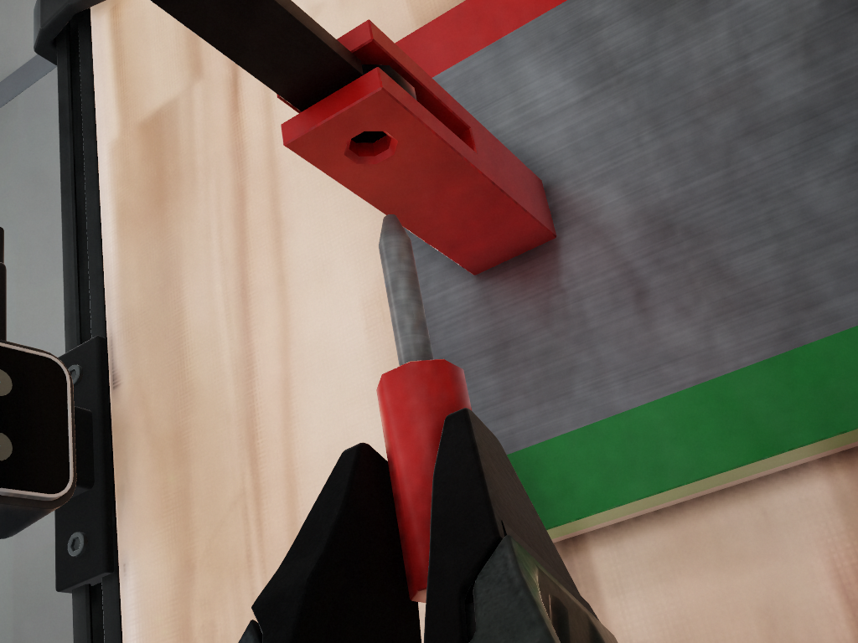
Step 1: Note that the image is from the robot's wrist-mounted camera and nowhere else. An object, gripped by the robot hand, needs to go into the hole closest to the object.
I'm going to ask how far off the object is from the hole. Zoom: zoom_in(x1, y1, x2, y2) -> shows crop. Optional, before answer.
zoom_in(230, 60, 550, 380)
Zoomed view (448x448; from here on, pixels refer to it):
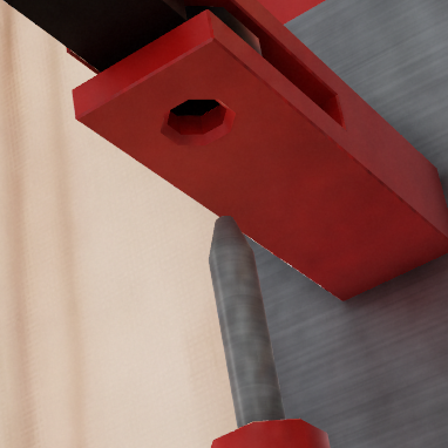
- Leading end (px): (224, 219)
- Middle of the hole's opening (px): (197, 122)
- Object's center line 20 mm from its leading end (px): (248, 351)
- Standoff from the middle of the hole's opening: 11.6 mm
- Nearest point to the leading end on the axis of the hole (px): (210, 194)
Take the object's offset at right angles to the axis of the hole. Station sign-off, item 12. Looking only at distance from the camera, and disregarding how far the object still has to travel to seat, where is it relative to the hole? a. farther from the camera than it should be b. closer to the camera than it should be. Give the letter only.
a
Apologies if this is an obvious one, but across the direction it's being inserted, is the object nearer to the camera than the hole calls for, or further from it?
further
